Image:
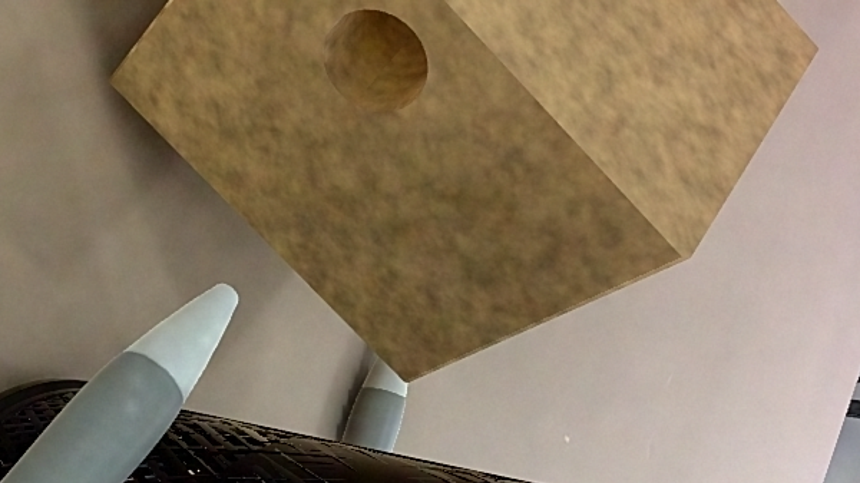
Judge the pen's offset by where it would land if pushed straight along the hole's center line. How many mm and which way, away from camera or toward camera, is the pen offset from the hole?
8 mm away from the camera.

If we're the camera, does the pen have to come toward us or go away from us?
toward us

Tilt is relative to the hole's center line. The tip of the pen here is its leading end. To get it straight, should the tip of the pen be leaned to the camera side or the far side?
Lean it 6° to the far side.
